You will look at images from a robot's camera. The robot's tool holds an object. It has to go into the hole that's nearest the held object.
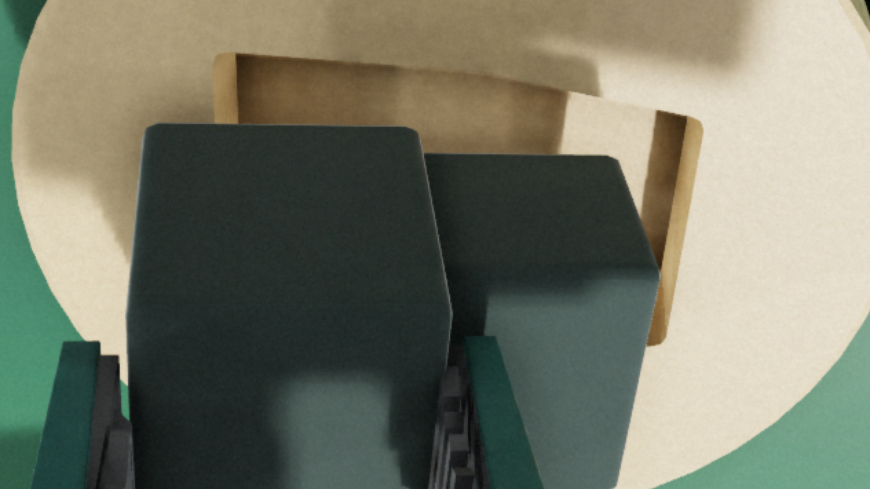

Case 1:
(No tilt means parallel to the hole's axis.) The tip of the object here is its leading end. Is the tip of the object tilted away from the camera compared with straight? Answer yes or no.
yes
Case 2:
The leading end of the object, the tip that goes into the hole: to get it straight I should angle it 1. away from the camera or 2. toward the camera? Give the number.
2
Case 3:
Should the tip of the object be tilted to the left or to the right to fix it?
The tip should be tilted to the right.
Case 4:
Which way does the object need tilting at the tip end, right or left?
Right
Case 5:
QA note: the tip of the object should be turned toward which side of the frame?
Right
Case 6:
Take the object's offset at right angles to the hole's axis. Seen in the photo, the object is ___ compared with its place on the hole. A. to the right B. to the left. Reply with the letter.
B
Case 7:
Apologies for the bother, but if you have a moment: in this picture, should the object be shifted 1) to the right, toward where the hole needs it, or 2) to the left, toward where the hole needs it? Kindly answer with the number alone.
1
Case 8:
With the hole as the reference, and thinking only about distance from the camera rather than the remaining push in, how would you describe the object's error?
Further from the camera than the target
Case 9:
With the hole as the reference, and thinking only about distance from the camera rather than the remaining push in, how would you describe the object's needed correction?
Closer to the camera
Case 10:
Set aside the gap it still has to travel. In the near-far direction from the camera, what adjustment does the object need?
Move it nearer the camera.
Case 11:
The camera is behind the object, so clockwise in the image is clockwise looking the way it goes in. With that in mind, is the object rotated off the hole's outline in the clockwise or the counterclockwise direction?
It's rotated off in the clockwise direction.
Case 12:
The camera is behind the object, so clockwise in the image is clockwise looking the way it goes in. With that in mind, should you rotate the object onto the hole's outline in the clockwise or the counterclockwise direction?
Rotate it in the counterclockwise direction.
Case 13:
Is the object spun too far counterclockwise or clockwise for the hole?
Clockwise
